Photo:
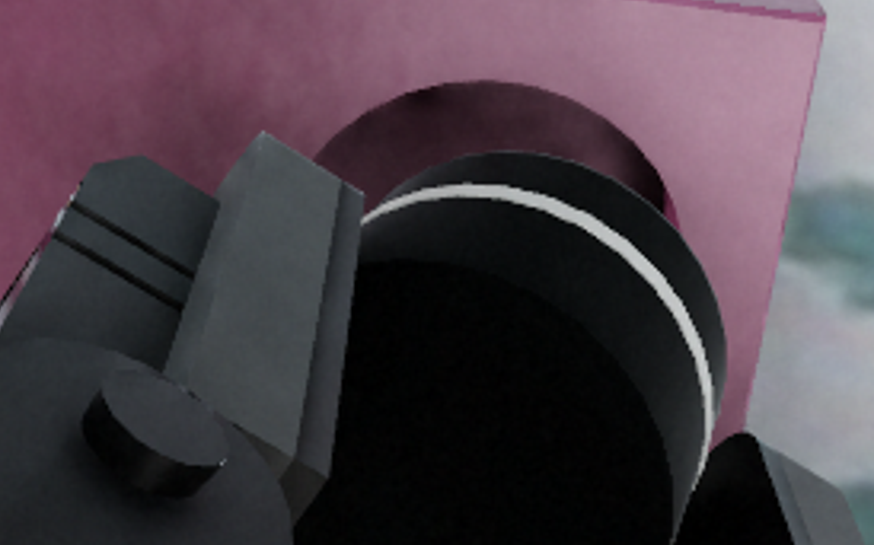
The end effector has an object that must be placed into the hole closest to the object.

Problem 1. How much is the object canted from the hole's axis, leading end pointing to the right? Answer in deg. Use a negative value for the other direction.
19
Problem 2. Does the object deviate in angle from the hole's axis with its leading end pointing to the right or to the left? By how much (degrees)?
19° right
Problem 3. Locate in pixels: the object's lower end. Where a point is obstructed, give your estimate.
(535, 329)
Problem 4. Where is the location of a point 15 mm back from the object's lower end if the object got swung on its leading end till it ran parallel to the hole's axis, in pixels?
(546, 444)
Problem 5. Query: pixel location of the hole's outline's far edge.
(493, 454)
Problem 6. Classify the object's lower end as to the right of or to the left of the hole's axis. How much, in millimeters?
3.5 mm right
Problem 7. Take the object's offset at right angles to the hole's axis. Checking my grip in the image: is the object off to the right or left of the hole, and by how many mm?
Right, 3.5 mm
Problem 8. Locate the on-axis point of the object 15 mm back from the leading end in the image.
(464, 440)
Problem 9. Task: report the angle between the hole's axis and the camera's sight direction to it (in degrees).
25
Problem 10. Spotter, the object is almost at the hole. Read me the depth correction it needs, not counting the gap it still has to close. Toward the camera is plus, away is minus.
+0.9 mm
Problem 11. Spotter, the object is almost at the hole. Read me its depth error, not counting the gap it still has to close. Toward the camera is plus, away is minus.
-0.9 mm
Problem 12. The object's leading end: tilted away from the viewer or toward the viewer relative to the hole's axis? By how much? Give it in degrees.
1° away
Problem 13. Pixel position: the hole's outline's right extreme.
(684, 258)
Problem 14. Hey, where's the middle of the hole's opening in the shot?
(480, 274)
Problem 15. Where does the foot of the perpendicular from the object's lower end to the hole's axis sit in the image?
(482, 321)
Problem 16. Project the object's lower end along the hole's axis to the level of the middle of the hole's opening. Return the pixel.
(530, 282)
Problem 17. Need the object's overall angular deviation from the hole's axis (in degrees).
19
